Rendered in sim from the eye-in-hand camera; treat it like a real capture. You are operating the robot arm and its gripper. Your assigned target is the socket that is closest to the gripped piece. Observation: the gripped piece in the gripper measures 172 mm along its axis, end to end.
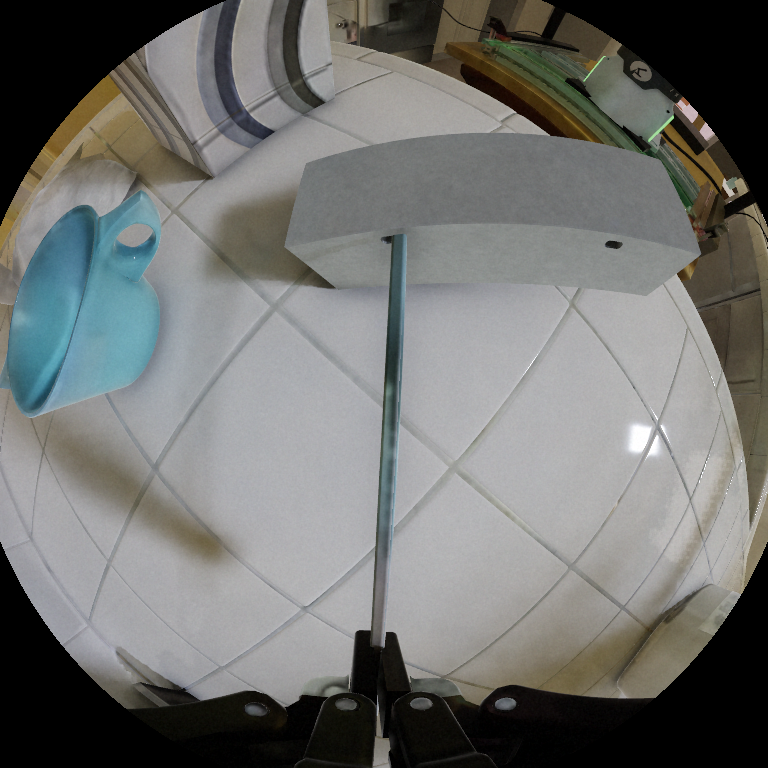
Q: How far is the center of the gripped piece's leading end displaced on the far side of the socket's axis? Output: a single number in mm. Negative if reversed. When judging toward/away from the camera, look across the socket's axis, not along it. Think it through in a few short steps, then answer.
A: Leading end at [399, 236], socket at [390, 239]
Gap along the axis ≈ 2.0 mm
Pushed straight in, it lands at [399, 231]
Its miss has a component of 8.7 px to the near side
Scale that way ≈ 1.72 px/mm
Offset = 8.7 / 1.72 = 5.1 mm
Answer: -5.1
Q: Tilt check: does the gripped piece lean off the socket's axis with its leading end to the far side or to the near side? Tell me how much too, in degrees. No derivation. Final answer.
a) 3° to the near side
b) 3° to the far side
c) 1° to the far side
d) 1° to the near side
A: b
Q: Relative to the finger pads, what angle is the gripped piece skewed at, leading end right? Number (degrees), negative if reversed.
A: 0
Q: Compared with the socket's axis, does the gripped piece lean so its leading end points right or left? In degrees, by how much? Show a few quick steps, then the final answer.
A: Leading end at [399, 236]
50 mm back along its center line: [391, 410]
If it were straight, that would be at [390, 410]
The difference has a component of 1.2 px right
At about 3.97 px/mm, that's 1.2 / 3.97 = 0.3 mm
Its rear end leans asin(0.3 / 50) = 0° that way
Answer: 0°
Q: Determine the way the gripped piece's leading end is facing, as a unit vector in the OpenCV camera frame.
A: [0.05, -0.99, 0.12]
